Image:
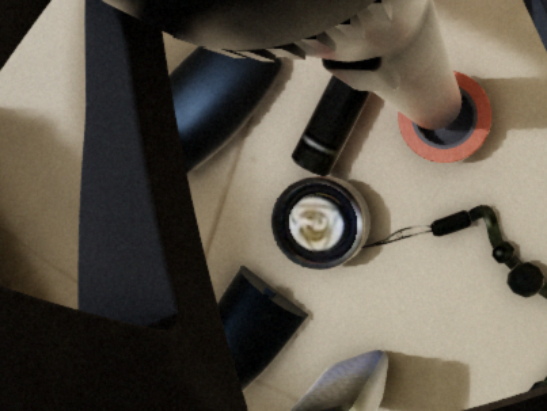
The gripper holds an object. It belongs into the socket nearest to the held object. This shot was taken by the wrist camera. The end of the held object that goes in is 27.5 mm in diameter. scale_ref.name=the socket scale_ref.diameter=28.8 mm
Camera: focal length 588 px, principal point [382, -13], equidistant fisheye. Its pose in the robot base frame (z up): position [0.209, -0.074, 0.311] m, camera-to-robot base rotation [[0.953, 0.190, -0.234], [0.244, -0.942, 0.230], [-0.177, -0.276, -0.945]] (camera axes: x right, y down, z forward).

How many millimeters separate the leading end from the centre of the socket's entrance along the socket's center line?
Can't tell exactly from nearly end-on: about 0 to 14 mm. A side view would settle it.
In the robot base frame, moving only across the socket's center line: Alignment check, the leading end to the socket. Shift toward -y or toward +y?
-y
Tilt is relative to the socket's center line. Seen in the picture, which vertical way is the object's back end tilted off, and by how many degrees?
Up, 2.0°
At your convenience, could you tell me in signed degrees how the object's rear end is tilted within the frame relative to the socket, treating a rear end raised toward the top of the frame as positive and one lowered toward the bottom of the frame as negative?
+2.0°
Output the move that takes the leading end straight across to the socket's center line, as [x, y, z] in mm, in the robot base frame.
[6.4, -5.5, 0.0]
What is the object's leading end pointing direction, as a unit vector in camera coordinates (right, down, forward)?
[0.17, 0.31, 0.94]
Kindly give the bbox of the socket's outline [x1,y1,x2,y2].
[415, 87, 473, 144]
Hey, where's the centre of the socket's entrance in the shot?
[444, 116]
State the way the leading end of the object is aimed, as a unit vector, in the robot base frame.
[0.00, -0.04, -1.00]
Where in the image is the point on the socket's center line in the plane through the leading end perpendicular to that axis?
[443, 115]
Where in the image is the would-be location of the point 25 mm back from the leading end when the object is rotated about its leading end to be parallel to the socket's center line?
[428, 97]
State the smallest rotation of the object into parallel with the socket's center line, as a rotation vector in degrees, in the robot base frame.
[2, 0, 0]
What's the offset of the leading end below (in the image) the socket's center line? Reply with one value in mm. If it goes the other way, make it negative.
-6.9
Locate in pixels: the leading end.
[433, 101]
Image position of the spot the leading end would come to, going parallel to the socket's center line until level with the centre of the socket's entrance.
[434, 102]
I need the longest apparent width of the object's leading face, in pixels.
56
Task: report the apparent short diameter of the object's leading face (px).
55
